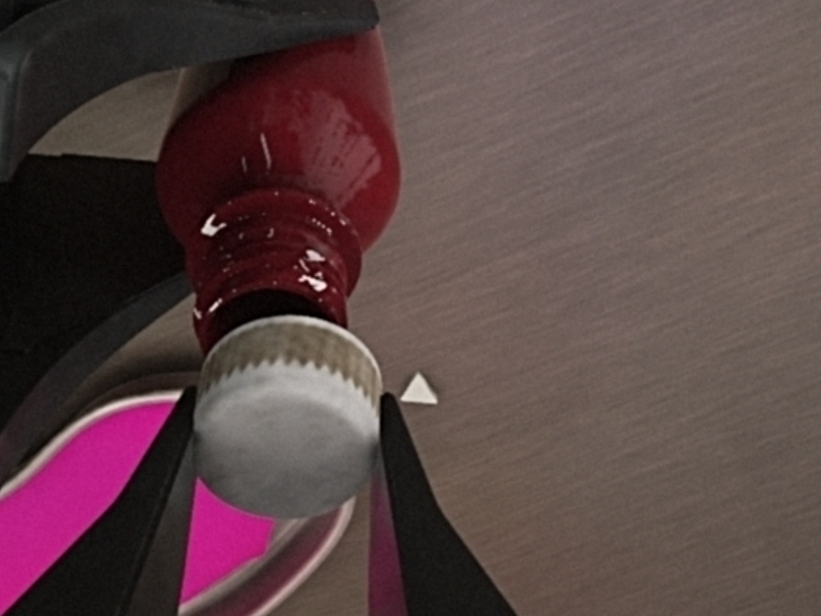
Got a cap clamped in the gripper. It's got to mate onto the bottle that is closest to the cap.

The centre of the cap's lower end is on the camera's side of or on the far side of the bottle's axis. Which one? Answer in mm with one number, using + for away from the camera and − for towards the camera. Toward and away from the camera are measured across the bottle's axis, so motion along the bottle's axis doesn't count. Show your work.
Leading end at (291, 385), bottle at (269, 338)
Gap along the axis ≈ 6.4 mm
Pushed straight on, it lands at (292, 357)
Its miss has a component of 19.0 px away from the camera
Scale that way ≈ 4.38 px/mm
Offset = 19.0 / 4.38 = 4.3 mm
So: 4.3
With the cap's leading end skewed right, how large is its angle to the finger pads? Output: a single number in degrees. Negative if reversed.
1
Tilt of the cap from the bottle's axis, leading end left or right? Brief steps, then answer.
Leading end at (291, 385)
10 mm back along its center line: (286, 432)
If it were straight, that would be at (290, 432)
The difference has a component of 3.9 px left
At about 6.34 px/mm, that's 3.9 / 6.34 = 0.6 mm
Its back end leans asin(0.6 / 10) = 3° that way, so its leading end points right
So: Right
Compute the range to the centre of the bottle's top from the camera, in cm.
16.6 cm
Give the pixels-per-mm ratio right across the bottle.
5.9
